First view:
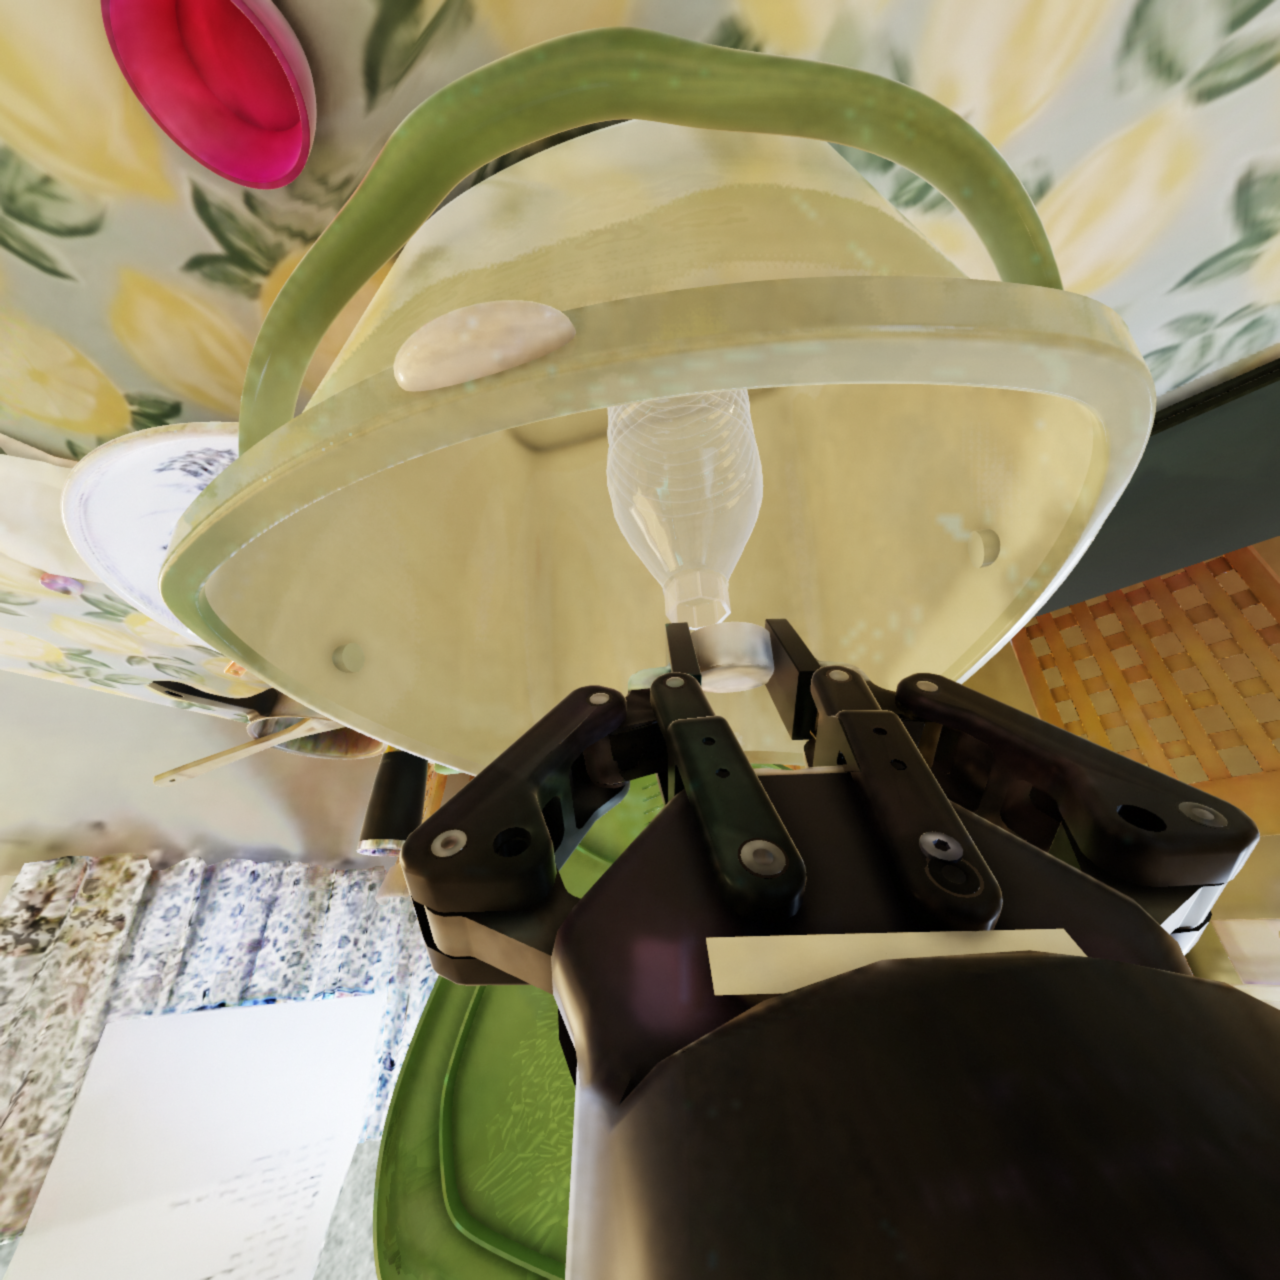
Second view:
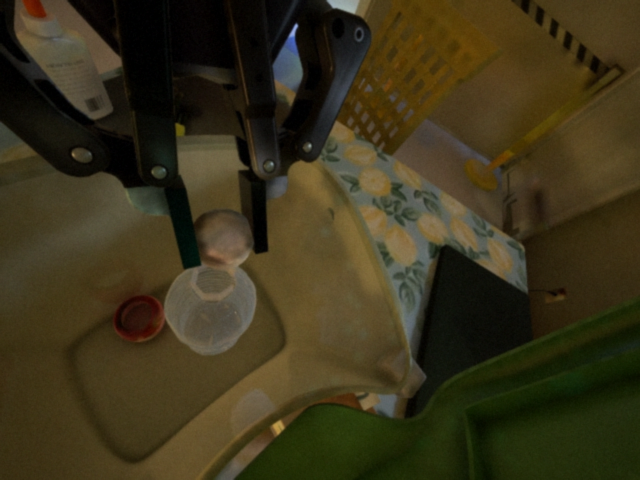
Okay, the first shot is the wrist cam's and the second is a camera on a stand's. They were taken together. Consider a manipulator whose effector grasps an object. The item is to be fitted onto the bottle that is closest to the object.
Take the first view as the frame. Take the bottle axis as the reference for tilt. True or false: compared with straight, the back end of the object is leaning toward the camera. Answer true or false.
false

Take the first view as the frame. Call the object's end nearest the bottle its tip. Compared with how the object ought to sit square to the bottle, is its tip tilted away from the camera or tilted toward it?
Toward it

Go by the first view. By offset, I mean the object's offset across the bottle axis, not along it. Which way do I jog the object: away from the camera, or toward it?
away

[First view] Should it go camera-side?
No.

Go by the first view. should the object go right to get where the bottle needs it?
no

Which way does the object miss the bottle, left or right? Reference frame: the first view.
right

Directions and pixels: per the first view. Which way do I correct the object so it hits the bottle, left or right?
left
